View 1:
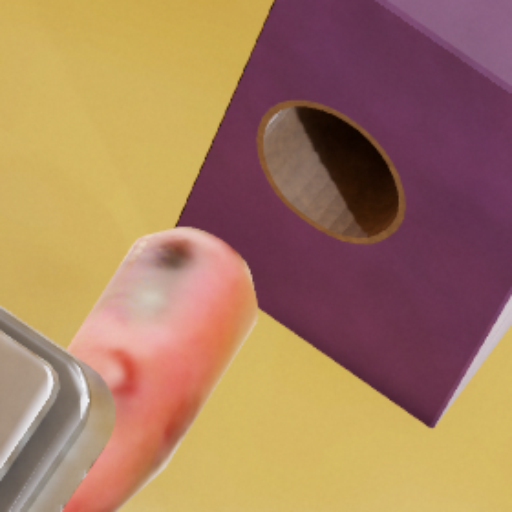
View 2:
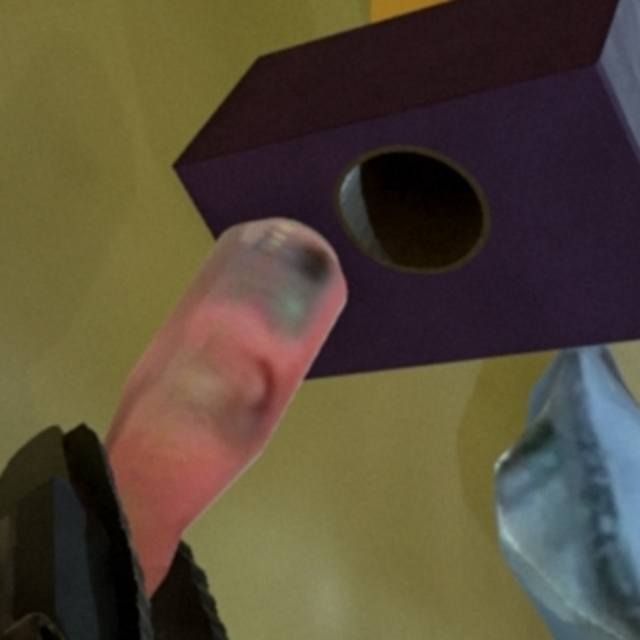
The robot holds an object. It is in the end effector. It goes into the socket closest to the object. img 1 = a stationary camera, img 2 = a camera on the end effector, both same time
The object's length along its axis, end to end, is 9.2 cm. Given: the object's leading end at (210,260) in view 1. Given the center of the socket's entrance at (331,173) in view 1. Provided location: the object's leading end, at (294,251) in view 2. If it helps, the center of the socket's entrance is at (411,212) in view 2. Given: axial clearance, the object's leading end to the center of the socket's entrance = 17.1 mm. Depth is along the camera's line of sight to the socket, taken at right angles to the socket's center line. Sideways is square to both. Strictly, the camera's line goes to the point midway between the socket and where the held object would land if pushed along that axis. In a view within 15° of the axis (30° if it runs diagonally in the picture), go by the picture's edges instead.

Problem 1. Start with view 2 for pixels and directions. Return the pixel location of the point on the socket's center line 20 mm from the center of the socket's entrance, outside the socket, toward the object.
(373,289)
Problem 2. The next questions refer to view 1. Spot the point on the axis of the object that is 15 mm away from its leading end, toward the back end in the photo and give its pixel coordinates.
(160,335)
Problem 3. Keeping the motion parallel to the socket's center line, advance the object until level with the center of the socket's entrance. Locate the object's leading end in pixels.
(270,188)
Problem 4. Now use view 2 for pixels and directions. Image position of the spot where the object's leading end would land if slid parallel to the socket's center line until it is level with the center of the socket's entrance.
(331,189)
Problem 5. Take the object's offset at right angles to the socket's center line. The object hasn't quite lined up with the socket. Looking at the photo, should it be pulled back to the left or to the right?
It should be pulled back to the right.
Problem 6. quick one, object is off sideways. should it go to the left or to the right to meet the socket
to the right
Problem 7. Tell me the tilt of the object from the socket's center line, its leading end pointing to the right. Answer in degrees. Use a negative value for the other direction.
1
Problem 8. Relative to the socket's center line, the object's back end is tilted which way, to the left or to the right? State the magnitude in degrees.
1 deg left
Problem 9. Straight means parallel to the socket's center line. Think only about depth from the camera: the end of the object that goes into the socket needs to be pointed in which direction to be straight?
Away from the camera
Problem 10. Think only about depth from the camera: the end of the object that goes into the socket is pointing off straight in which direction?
Toward the camera
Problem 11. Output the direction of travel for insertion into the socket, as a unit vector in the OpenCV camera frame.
[0.36, -0.47, 0.81]
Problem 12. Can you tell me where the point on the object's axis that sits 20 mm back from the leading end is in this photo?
(235,345)
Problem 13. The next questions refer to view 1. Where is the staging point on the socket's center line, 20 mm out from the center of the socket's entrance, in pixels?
(261,258)
